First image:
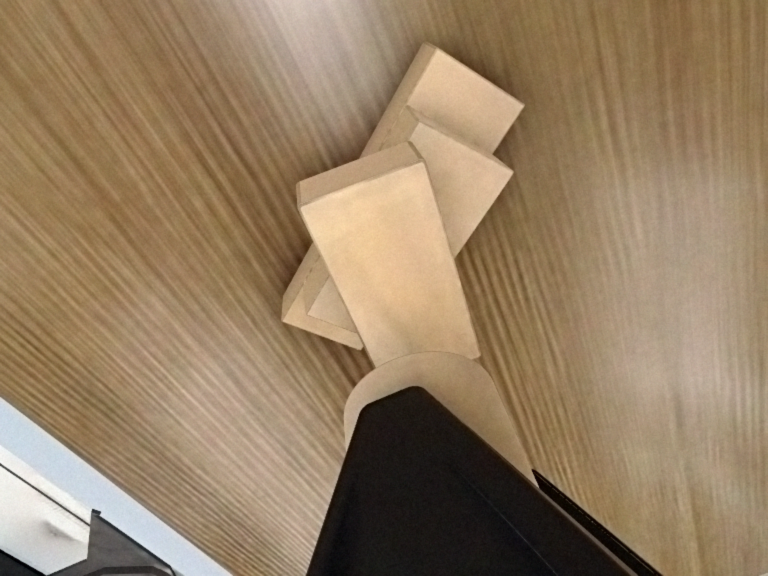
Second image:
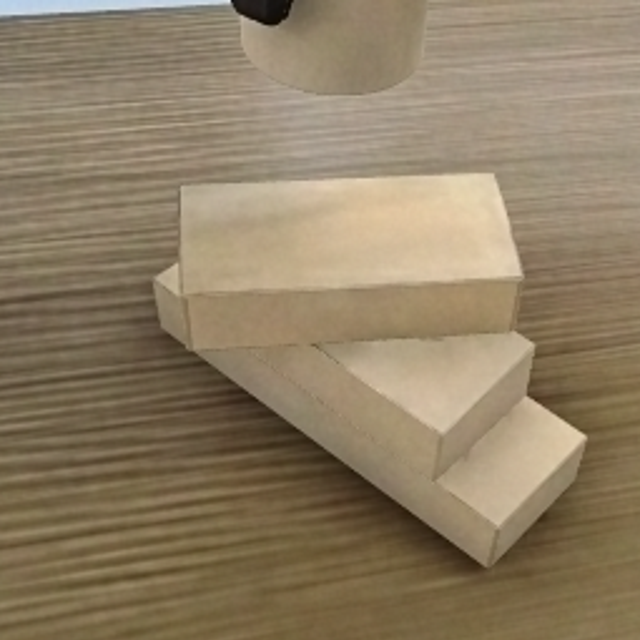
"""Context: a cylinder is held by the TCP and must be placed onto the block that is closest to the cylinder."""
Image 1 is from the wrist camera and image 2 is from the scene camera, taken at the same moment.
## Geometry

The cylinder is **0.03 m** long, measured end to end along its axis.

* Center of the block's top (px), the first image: (401, 290)
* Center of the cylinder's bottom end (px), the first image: (420, 408)
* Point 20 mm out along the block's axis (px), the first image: (418, 340)
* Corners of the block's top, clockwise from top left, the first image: (296, 204), (427, 156), (481, 356), (381, 392)
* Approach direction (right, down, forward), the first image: [-0.16, -0.53, 0.83]
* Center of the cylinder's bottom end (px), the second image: (333, 44)
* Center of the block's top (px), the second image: (349, 229)
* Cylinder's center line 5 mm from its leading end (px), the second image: (333, 15)
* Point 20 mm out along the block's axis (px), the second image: (352, 139)
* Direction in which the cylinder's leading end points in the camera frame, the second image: [-0.10, 0.63, 0.77]
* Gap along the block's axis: 35.5 mm
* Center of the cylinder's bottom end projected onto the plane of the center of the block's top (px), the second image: (331, 214)
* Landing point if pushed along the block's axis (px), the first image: (389, 305)
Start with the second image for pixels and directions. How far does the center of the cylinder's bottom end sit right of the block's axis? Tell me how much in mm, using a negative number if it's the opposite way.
-3.4
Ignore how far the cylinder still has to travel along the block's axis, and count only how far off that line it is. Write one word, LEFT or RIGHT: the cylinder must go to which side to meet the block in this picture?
RIGHT
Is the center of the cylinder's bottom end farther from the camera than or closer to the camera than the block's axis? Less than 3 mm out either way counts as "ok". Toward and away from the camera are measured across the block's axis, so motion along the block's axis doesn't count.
Farther
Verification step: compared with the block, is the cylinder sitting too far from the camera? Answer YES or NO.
YES
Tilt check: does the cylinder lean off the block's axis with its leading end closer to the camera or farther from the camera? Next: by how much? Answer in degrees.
Closer, 2 deg
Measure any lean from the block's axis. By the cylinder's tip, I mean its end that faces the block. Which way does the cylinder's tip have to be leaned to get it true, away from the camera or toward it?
Away
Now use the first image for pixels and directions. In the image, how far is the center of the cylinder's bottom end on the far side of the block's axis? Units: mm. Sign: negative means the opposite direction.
3.1
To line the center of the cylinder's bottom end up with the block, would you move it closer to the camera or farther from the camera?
Closer
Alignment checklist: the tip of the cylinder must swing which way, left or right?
left
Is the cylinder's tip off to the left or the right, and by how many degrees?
The right, 2°
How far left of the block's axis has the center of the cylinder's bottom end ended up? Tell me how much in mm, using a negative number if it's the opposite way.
4.1
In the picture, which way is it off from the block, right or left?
left
